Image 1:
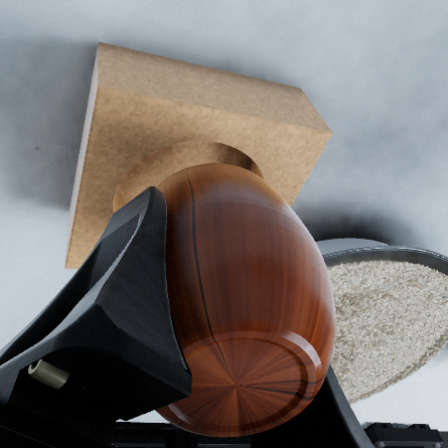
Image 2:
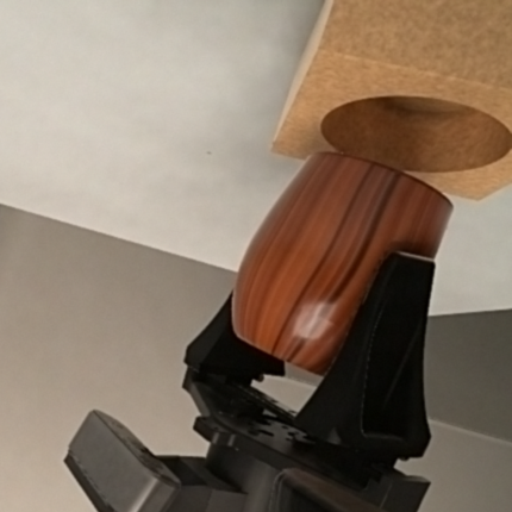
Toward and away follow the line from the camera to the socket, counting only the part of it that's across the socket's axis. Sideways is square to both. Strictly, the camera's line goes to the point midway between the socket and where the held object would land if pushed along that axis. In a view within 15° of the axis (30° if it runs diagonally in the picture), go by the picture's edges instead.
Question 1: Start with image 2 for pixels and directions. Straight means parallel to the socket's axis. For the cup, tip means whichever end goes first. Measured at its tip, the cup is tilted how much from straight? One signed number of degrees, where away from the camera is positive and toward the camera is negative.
-7°

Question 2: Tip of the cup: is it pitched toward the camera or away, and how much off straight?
Toward, 7°

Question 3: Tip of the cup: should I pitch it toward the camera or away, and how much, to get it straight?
Away, 7°

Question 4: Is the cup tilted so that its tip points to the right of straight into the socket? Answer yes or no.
yes

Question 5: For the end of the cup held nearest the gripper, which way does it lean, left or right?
left

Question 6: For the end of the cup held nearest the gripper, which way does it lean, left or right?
left

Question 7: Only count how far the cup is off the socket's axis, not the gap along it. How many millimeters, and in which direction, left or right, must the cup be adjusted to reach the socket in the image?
5.7 mm, right

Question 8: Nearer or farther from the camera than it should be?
nearer

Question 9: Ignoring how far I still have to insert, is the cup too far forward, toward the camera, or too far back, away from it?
It's too far forward.
